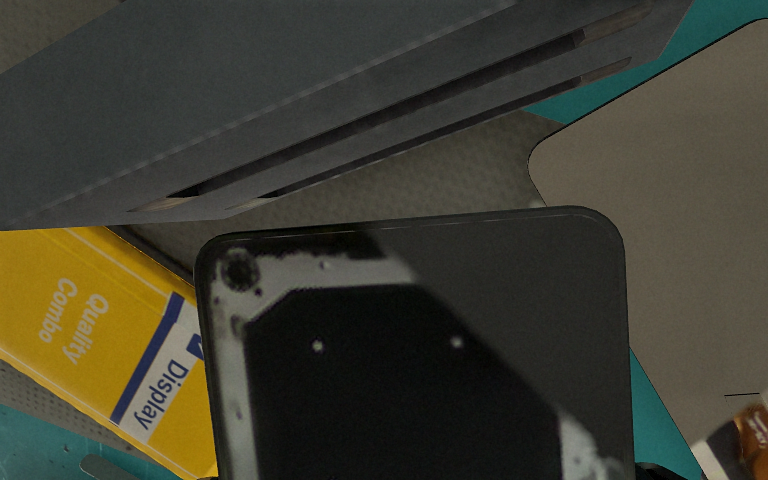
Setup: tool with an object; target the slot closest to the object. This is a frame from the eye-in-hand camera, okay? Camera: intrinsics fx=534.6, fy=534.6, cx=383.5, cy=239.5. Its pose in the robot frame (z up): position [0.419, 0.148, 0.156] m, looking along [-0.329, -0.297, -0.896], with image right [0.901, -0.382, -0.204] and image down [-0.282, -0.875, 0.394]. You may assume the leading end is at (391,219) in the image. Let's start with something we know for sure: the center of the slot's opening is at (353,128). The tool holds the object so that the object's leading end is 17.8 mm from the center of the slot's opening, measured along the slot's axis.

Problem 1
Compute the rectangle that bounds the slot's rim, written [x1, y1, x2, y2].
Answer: [163, 26, 586, 197]
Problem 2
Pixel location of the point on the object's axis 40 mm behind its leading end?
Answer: (410,432)
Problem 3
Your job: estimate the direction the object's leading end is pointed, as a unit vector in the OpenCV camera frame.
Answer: [-0.09, -0.99, -0.10]
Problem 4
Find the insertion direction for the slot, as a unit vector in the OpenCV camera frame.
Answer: [-0.29, -0.96, 0.03]
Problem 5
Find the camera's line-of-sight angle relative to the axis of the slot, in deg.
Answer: 76.1°
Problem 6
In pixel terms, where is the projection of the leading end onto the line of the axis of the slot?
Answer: (382,222)
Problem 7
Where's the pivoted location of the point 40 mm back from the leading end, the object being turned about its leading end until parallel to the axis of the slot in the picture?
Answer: (456,434)
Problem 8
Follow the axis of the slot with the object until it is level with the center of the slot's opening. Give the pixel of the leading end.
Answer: (362,125)
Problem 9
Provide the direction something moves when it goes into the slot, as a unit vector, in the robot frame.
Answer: [0.00, 0.94, -0.34]
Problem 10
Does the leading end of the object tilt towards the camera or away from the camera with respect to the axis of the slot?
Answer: Towards
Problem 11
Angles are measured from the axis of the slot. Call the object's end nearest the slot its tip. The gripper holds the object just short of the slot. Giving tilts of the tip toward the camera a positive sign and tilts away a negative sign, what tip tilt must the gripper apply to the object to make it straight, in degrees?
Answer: -7.3°
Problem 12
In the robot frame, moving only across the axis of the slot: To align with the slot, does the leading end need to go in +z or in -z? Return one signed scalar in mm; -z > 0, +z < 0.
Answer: -0.4
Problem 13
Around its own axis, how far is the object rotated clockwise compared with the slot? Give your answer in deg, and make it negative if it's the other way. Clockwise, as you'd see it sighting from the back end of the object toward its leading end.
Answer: +9.0
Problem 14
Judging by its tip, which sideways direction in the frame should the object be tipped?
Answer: Left
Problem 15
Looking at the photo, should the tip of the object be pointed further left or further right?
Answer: It should be pointed further left.
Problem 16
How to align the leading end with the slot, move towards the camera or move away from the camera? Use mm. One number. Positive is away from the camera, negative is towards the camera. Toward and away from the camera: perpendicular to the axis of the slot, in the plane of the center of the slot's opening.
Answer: +0.1
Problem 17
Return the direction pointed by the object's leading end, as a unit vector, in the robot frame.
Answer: [0.23, 0.93, -0.28]
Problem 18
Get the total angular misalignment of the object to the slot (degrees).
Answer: 13.7°
